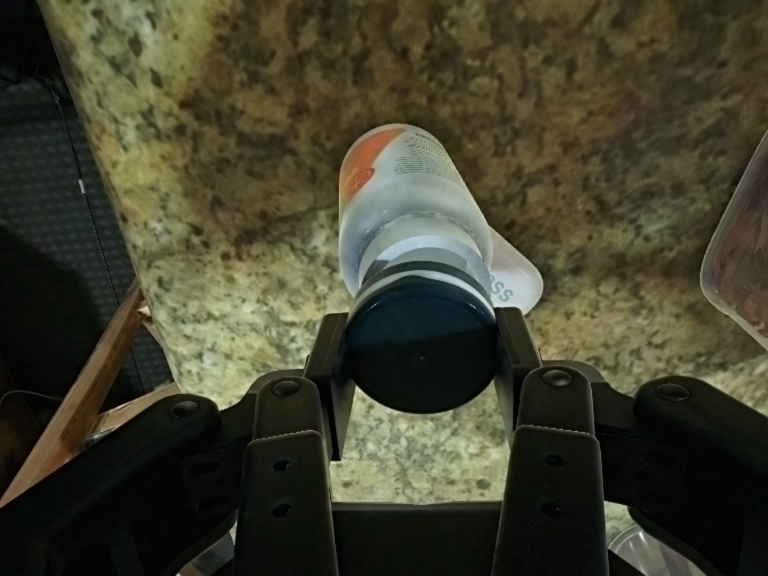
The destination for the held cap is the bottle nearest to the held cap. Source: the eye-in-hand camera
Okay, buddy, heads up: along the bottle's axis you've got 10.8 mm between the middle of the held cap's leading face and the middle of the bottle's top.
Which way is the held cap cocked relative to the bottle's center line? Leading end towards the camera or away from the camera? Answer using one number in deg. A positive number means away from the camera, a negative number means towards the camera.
2
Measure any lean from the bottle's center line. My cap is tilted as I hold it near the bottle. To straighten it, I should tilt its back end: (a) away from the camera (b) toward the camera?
a
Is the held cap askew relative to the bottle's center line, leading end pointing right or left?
Right
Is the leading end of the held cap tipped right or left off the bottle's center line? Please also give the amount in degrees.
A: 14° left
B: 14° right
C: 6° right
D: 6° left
C
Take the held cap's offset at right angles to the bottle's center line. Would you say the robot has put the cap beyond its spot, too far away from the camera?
Yes
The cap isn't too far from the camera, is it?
Yes, it is.
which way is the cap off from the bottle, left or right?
left
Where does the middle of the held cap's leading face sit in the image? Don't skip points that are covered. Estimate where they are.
(421, 325)
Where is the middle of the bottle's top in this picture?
(426, 295)
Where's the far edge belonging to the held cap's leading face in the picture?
(434, 382)
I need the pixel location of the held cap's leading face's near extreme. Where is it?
(407, 260)
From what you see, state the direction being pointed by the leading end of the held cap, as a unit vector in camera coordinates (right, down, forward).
[0.06, -0.50, 0.87]
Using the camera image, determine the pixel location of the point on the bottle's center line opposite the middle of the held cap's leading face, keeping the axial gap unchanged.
(431, 316)
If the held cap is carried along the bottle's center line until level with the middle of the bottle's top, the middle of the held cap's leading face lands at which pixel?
(417, 304)
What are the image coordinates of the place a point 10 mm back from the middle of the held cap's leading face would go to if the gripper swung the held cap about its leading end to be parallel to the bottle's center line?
(426, 347)
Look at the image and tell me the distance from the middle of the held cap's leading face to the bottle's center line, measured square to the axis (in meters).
0.004 m
